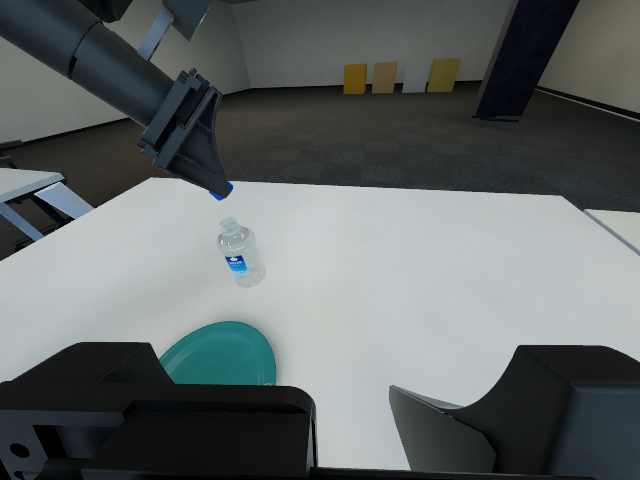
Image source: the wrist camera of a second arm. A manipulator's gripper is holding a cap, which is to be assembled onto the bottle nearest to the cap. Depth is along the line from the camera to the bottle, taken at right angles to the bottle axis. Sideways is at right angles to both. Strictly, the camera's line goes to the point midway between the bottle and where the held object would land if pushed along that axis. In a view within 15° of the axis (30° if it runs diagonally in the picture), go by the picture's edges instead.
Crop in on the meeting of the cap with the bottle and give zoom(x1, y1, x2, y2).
zoom(180, 160, 280, 260)
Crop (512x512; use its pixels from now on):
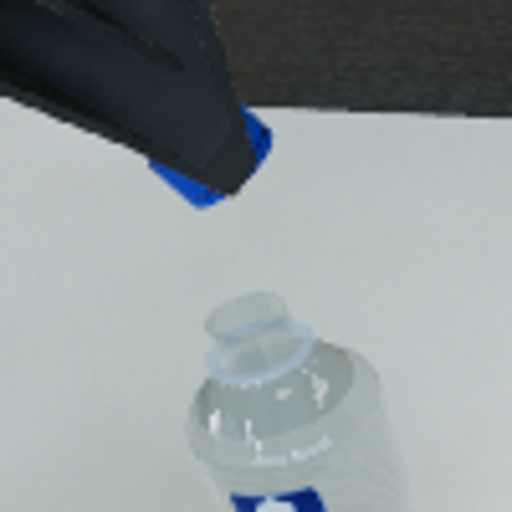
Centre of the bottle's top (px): (246, 315)
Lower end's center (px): (232, 168)
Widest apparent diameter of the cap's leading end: 110 px
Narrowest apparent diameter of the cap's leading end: 39 px
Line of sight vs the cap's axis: 71°
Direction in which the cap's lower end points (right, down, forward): [0.46, 0.54, 0.70]
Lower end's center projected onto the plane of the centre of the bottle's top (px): (280, 293)

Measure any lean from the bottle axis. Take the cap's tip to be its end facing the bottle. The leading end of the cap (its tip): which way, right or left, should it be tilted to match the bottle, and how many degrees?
Left, 26°

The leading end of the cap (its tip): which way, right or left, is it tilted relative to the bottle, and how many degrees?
Right, 26°

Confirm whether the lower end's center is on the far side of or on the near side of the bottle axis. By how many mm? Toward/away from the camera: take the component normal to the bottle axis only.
Unclear from this view: somewhere between 3 mm to the far side and 16 mm to the far side. I'd look again from closer, or from another side.
